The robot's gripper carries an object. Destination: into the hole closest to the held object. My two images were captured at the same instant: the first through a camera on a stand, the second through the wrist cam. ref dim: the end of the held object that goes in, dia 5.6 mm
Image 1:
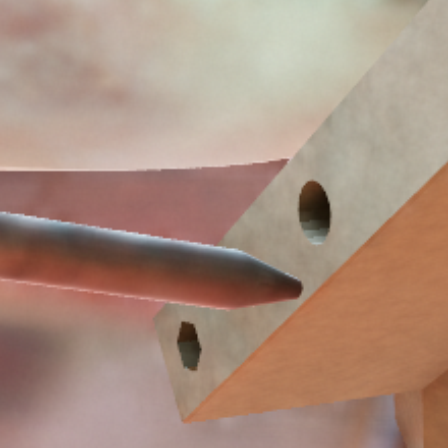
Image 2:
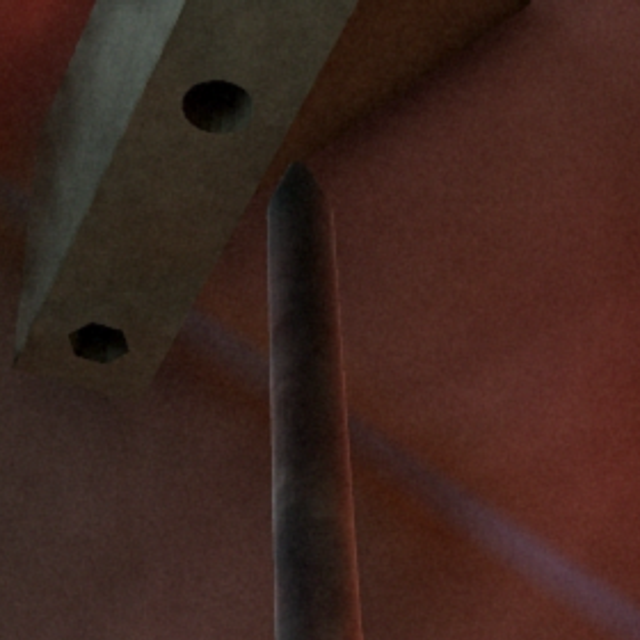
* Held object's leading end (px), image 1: (295, 289)
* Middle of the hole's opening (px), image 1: (314, 212)
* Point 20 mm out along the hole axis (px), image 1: (126, 230)
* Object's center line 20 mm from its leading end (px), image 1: (129, 263)
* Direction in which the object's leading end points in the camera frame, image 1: [0.77, 0.13, 0.62]
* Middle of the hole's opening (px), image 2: (218, 107)
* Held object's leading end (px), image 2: (298, 171)
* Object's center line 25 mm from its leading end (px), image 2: (300, 314)
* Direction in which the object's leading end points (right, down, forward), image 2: [-0.09, -0.62, 0.78]
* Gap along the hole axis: 0.0044 m
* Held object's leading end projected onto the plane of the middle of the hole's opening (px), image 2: (299, 135)
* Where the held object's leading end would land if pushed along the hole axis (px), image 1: (336, 284)
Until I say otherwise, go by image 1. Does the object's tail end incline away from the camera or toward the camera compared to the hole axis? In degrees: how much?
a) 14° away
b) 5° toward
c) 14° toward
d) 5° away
c
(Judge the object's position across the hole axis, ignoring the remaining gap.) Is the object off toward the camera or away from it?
toward
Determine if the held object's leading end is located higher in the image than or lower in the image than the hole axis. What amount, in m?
0.0071 m lower
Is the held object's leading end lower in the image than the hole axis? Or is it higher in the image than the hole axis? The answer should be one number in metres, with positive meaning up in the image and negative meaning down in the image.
-0.0071
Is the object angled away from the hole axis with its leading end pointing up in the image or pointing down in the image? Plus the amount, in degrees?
12° down
